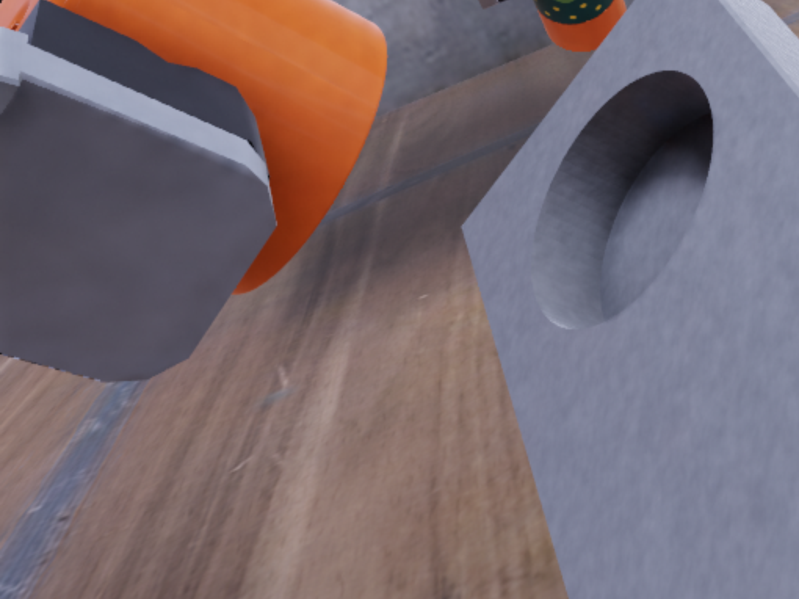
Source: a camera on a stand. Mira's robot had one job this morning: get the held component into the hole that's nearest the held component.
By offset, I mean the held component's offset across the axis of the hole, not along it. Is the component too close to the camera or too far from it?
Too close
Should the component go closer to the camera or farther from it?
Farther
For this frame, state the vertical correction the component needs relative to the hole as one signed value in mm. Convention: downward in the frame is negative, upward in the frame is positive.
+9.5 mm
